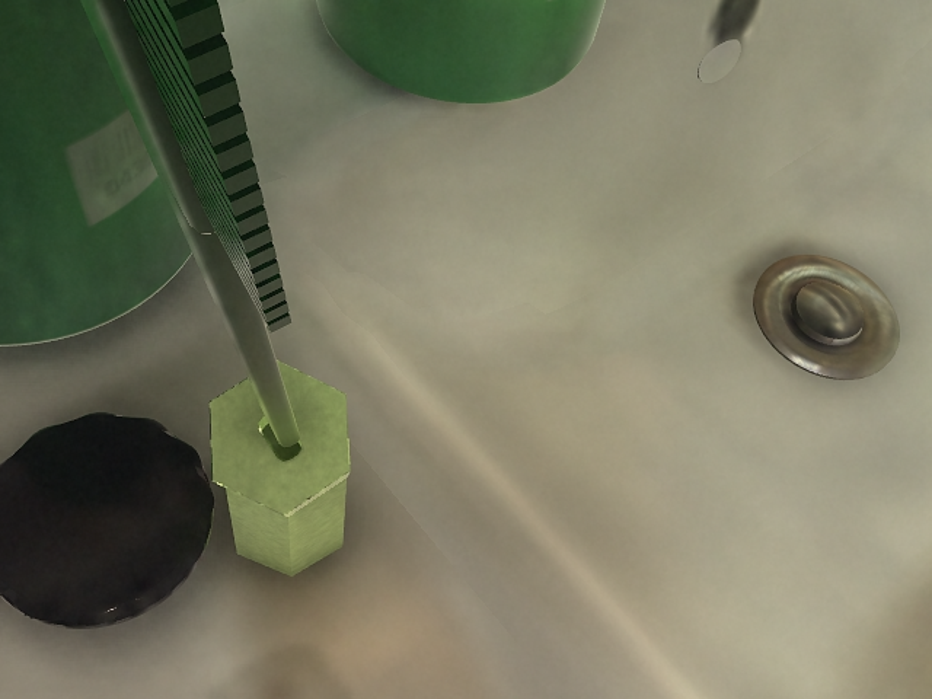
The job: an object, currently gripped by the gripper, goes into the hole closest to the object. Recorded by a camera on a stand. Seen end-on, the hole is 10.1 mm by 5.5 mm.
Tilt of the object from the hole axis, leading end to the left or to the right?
Right
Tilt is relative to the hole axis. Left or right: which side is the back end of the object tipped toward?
Left
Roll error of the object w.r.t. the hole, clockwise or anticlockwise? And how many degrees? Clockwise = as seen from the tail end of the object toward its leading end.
Clockwise, 5°
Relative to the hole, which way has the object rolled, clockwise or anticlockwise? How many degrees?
Clockwise, 5°
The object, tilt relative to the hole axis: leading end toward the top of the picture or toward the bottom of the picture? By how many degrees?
Down, 6°
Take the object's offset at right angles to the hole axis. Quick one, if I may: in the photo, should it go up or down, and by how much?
Down, 2 mm
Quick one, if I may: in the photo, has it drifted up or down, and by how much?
Up, 2 mm
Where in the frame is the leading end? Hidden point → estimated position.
[283, 426]
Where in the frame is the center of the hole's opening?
[279, 436]
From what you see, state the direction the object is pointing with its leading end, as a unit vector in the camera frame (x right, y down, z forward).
[-0.09, 0.27, 0.96]
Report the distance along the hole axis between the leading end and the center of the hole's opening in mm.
Unclear from nearly end-on: about 0 to 10 mm. A look from the side would help.
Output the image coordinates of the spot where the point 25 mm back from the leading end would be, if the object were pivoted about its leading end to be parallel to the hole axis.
[278, 413]
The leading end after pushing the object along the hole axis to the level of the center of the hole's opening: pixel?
[283, 427]
